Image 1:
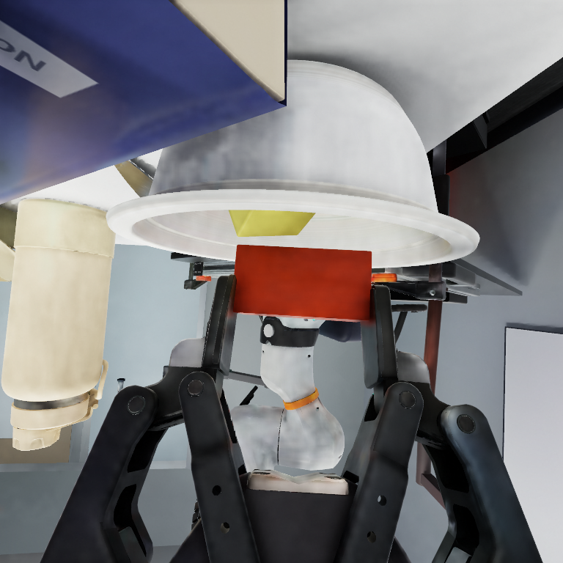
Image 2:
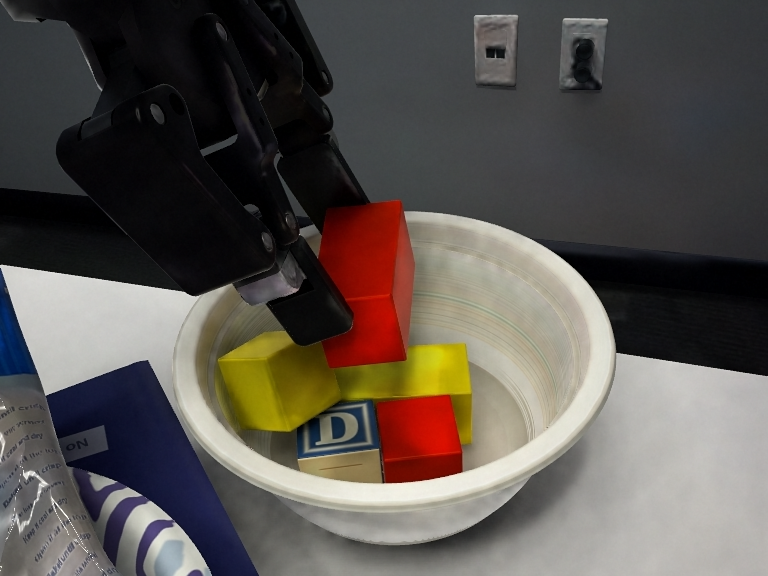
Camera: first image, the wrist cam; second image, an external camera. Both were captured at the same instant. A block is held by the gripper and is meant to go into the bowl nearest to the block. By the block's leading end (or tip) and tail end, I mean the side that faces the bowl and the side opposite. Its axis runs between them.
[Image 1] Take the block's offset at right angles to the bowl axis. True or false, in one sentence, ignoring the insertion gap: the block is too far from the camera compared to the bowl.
False, it is not too far from the camera.
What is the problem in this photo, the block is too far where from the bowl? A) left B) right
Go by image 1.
B
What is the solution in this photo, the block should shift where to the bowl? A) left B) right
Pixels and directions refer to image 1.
A
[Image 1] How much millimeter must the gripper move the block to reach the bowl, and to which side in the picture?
6.8 mm to the left
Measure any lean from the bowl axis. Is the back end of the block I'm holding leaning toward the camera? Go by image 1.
Yes.
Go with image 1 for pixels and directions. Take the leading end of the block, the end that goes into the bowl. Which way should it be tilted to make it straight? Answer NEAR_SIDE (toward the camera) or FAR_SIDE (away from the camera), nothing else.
NEAR_SIDE
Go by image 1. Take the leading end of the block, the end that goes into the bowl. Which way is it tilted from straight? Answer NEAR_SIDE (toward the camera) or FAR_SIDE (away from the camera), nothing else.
FAR_SIDE
